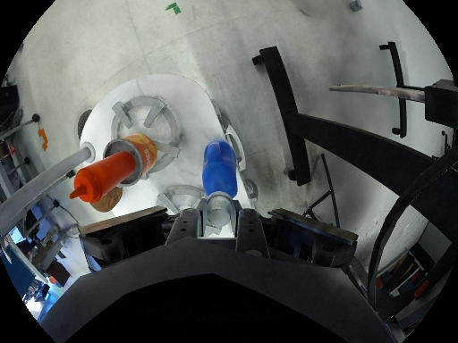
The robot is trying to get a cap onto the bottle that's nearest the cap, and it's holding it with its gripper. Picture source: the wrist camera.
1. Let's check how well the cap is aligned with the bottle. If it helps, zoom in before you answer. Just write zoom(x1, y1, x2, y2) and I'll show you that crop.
zoom(180, 160, 280, 260)
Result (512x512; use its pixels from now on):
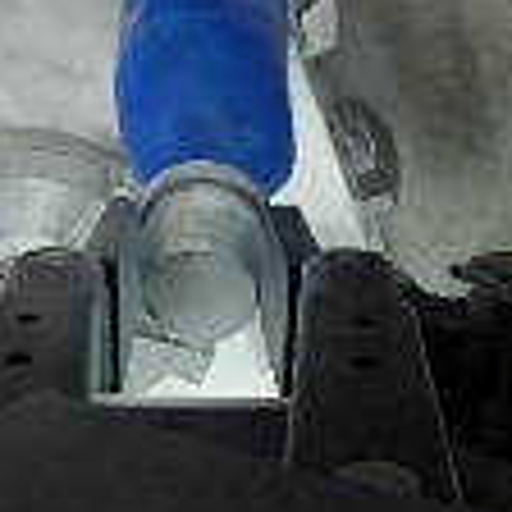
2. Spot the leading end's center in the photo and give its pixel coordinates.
[203, 221]
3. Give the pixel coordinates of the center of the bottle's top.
[203, 156]
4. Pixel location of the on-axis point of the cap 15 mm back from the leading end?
[201, 266]
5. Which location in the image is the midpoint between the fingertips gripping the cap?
[201, 258]
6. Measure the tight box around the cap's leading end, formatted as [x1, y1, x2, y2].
[134, 160, 271, 276]
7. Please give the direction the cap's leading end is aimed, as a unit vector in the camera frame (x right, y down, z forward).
[-0.03, -0.35, 0.93]
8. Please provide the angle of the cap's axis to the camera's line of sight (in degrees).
32
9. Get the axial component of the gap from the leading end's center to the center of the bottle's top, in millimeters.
23
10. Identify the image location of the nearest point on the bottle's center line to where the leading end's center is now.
[203, 219]
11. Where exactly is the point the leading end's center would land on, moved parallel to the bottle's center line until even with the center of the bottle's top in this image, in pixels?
[203, 157]
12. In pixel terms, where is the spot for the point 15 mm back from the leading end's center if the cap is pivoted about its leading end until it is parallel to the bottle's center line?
[203, 270]
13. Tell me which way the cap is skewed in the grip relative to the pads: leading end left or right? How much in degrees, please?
1 deg right
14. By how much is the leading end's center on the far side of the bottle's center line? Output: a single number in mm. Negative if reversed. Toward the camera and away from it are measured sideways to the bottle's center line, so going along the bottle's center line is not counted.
0
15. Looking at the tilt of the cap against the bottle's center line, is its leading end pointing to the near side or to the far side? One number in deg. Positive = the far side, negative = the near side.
3
